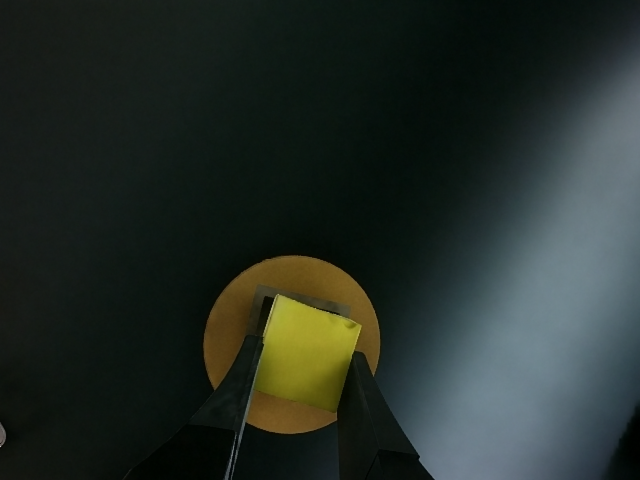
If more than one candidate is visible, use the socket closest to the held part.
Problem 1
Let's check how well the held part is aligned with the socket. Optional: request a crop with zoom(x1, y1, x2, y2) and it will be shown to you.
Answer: zoom(190, 220, 380, 410)
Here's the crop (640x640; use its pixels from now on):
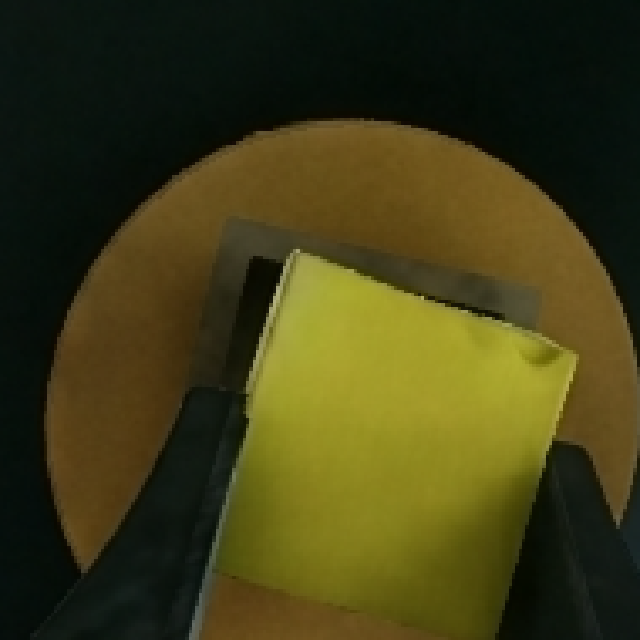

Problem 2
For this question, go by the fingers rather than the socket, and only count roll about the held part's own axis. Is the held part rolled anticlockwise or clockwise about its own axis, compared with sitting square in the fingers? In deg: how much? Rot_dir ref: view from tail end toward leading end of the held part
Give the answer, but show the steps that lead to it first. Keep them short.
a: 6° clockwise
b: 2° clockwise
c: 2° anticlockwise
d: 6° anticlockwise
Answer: Across its leading end, its midline runs from x=330, y=551 to x=406, y=294
Square in the fingers, that would run from x=344, y=554 to x=392, y=291
So it's rolled about 6° clockwise
=> a

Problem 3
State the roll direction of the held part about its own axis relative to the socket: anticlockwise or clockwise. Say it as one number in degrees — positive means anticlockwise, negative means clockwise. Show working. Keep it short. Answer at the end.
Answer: Across its leading end, its midline runs from x=330, y=551 to x=406, y=294
Matched to the socket, that would run from x=341, y=553 to x=396, y=291
So it's rolled about 5° clockwise
=> -5

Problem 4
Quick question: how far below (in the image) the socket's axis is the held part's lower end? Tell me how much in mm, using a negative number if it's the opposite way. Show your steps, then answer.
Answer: Leading end at x=369, y=420, socket at x=351, y=418
Gap along the axis ≈ 4.2 mm
Pushed straight in, it lands at x=367, y=413
Its miss has a component of 4.4 px toward the top of the picture
Scale that way ≈ 7.43 px/mm
Offset = 4.4 / 7.43 = 0.6 mm
=> -0.6

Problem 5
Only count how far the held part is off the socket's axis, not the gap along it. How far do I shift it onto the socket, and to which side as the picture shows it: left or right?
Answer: 2.1 mm to the left

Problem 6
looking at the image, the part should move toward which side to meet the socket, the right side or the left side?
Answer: the left side

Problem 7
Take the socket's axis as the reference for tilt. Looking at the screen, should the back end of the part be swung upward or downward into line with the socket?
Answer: downward

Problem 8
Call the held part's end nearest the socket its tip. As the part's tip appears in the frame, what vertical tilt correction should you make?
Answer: Tip tilted up
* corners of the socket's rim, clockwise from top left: x=248, y=255, x=509, y=309, x=451, y=579, x=186, y=531
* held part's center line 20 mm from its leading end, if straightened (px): x=381, y=458
